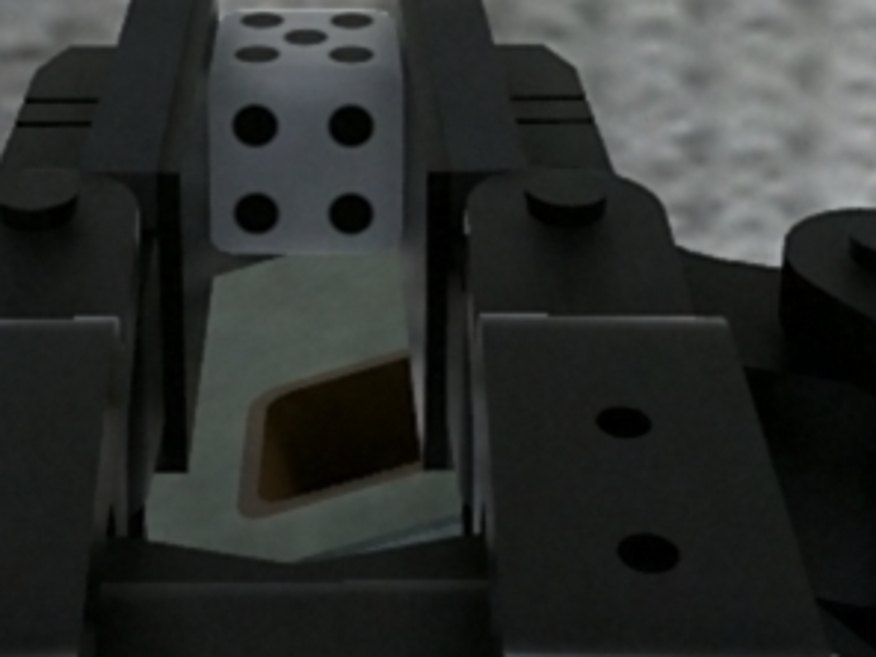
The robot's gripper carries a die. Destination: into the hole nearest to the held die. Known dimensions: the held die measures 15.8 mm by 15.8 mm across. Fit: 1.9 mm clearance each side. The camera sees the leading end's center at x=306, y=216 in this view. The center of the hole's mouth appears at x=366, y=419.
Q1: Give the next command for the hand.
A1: Swing the die's back end 17° left and 8° farther from the camera, pivoting on its leading end. Shift the die 8.4 mm farther from the camera. Then push it straight in.
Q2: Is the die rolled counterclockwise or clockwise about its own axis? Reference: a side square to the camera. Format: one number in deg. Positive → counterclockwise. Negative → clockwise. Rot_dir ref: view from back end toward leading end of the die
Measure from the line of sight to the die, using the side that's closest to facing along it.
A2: -2
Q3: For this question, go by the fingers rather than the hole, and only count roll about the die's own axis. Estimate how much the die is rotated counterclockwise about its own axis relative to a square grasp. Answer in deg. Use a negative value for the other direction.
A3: -1
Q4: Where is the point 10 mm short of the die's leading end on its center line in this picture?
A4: x=306, y=103
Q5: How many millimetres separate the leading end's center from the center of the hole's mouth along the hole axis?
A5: 22.7 mm
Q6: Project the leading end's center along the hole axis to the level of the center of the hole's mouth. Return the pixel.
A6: x=388, y=460
